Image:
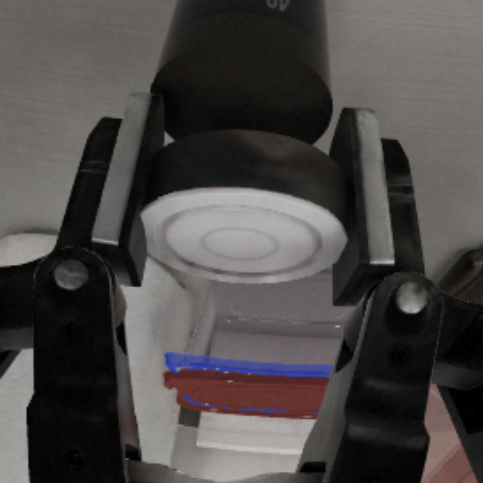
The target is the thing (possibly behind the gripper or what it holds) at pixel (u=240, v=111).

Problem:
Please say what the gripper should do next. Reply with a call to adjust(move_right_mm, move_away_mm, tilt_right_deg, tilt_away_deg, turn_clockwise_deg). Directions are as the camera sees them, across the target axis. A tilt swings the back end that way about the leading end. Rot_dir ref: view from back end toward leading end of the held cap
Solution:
adjust(-2.8, -3.7, -1, -1, 0)

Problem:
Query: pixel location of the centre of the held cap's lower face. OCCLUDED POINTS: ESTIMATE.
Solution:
[244, 189]

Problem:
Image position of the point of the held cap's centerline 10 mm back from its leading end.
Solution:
[240, 232]

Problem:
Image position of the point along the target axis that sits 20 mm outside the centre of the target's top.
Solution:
[230, 187]

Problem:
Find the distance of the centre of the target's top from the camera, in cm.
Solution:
11.9 cm

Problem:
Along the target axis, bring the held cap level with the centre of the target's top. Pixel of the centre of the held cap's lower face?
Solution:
[251, 122]

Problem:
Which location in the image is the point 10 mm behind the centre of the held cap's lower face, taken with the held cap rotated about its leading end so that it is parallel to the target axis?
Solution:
[240, 232]

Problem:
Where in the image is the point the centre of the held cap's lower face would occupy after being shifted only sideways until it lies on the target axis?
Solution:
[232, 178]
